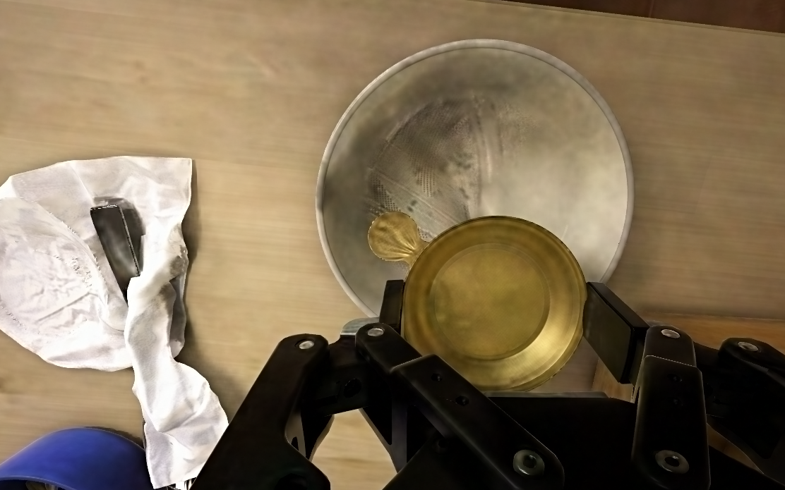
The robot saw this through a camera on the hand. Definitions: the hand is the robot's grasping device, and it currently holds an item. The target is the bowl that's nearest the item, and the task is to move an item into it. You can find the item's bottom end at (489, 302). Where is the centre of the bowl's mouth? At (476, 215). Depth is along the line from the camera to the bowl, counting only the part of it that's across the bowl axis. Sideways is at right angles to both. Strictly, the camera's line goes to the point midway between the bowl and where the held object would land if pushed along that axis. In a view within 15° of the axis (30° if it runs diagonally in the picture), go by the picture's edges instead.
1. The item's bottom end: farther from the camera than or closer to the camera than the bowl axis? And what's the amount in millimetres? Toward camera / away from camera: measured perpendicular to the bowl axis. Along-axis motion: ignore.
farther, 30.9 mm
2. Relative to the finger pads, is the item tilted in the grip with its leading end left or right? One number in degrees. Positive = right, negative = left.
0
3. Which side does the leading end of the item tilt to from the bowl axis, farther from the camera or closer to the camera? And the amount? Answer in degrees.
farther, 6 degrees
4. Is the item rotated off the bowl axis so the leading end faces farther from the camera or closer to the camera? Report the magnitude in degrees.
farther, 6 degrees
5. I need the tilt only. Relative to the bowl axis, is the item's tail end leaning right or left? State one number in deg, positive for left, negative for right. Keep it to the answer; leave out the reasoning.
-4
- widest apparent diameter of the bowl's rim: 309 px
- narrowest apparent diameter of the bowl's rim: 296 px
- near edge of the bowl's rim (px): (398, 70)
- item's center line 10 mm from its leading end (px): (494, 309)
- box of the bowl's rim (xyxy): [322, 47, 628, 348]
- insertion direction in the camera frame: [-0.02, -0.27, 0.96]
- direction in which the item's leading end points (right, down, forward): [-0.02, -0.15, 0.99]
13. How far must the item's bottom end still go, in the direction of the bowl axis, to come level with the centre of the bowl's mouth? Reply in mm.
Can't tell exactly from nearly end-on: about 8 to 27 mm. A side view would help.
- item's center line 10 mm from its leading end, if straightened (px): (493, 312)
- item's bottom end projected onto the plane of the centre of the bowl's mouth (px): (481, 284)
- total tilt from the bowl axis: 7 degrees
